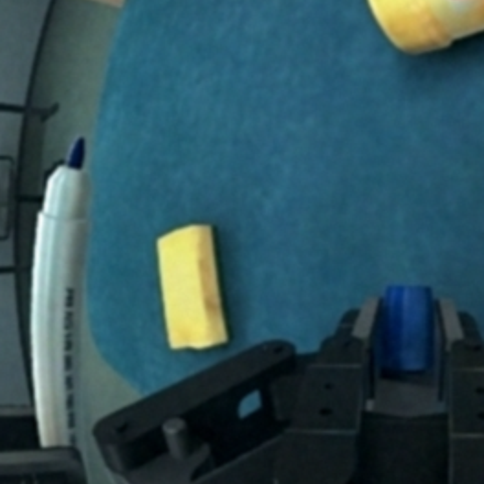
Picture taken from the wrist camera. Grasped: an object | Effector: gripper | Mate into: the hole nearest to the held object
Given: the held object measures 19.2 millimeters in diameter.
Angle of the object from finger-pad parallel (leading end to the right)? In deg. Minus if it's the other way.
0

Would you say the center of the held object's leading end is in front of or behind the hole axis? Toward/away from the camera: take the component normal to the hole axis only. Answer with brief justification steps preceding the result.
Leading end at (407,365), hole at (404,361)
Gap along the axis ≈ 4.1 mm
Pushed straight in, it lands at (404,375)
Its miss has a component of 13.4 px toward the viewer
Scale that way ≈ 1.09 px/mm
Offset = 13.4 / 1.09 = 12.3 mm
=> In front

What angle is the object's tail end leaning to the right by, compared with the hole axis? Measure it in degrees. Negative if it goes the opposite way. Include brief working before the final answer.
Leading end at (407,365)
20 mm back along its center line: (408,310)
If it were straight, that would be at (420,315)
The difference has a component of 12.8 px to the left
At about 2.83 px/mm, that's 12.8 / 2.83 = 4.5 mm
Its tail end leans asin(4.5 / 20) = 13° that way, so its leading end points to the right
=> -13

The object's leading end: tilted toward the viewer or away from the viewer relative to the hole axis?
Toward

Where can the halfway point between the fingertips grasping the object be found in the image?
(408,329)

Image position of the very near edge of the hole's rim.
(401,371)

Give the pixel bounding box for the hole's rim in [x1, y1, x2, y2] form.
[379, 350, 429, 373]

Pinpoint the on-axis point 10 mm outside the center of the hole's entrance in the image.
(410,338)
